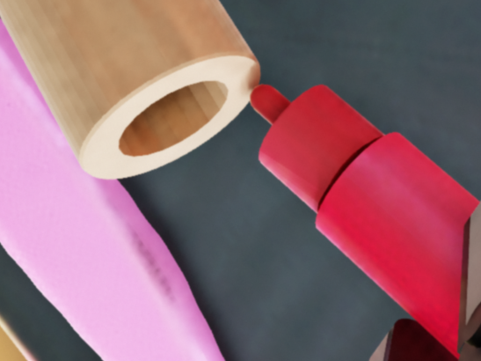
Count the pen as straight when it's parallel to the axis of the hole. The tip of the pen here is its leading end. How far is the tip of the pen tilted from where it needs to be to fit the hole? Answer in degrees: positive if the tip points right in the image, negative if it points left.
-14.7°

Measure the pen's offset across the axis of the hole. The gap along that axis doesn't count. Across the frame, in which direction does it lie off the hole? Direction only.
right

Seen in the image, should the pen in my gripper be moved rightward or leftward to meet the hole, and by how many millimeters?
Leftward, 12.5 mm

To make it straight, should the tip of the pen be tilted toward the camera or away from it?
The tip should be tilted 2.0° toward the camera.

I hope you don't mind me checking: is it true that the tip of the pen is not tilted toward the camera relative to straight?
Yes

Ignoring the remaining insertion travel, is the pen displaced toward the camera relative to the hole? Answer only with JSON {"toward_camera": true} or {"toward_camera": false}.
{"toward_camera": false}
